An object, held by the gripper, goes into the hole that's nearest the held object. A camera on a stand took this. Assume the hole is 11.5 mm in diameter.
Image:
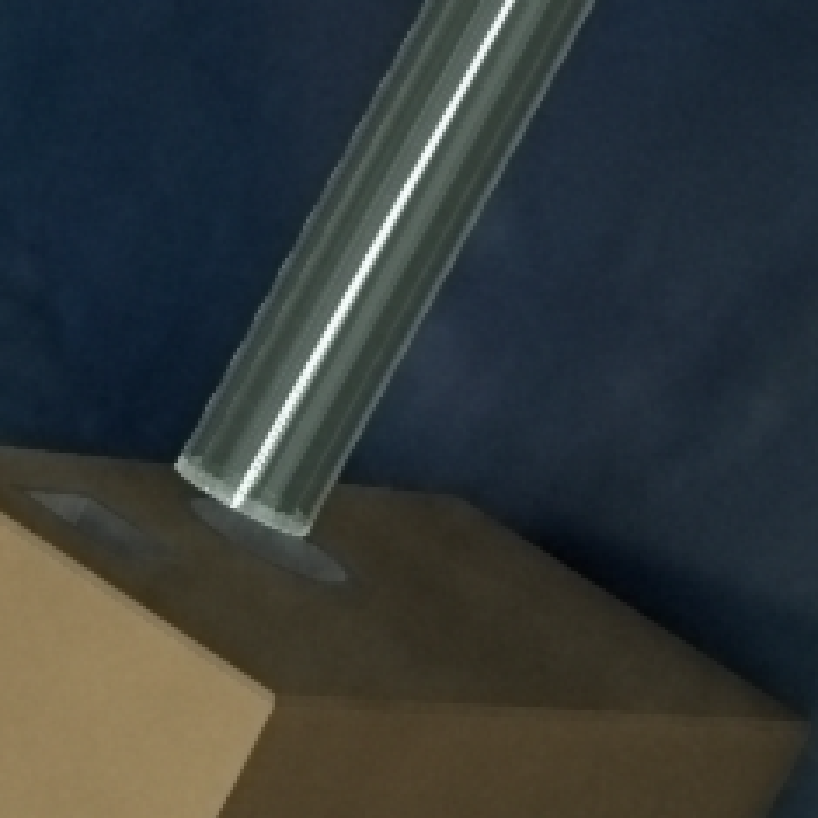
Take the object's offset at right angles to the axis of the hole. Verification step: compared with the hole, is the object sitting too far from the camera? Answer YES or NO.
NO

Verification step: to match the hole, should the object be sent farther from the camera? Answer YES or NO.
YES

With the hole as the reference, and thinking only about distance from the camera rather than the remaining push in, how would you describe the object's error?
Closer to the camera than the target

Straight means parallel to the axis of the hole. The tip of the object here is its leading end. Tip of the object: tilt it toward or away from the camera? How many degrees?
Away, 4°

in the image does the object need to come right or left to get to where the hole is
right

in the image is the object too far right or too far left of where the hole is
too far left
